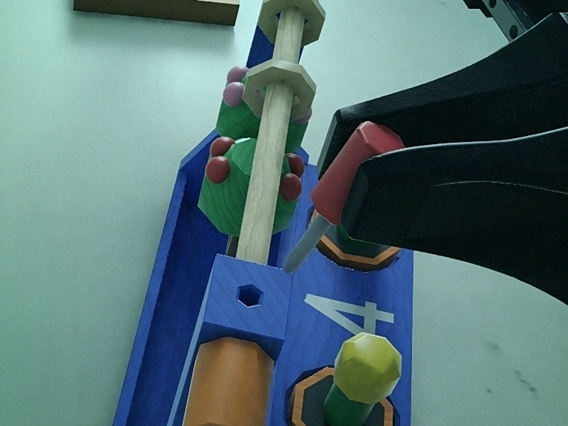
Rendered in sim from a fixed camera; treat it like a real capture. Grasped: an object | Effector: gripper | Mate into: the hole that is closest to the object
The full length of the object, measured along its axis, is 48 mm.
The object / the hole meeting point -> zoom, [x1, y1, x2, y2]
[200, 150, 380, 330]
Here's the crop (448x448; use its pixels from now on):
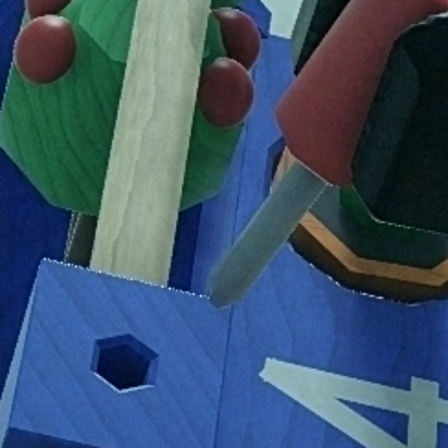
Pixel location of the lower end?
(215, 301)
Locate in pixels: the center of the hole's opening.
(124, 362)
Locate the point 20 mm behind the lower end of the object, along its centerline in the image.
(310, 173)
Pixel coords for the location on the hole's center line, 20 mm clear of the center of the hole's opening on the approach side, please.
(165, 243)
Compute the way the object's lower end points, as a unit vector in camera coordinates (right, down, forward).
[-0.47, 0.67, 0.58]
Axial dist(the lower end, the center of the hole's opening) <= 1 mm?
no
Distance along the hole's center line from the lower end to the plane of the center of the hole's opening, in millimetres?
13.0 mm
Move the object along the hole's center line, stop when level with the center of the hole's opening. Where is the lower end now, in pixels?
(187, 376)
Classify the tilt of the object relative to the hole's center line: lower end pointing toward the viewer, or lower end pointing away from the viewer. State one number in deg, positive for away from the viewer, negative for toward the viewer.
-9
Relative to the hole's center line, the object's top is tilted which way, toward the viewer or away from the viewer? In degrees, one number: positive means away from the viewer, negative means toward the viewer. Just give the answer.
9
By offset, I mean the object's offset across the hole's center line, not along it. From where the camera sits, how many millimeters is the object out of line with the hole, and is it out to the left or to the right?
6.9 mm, to the right
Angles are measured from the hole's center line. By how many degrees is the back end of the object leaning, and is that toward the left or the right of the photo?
13°, toward the right.
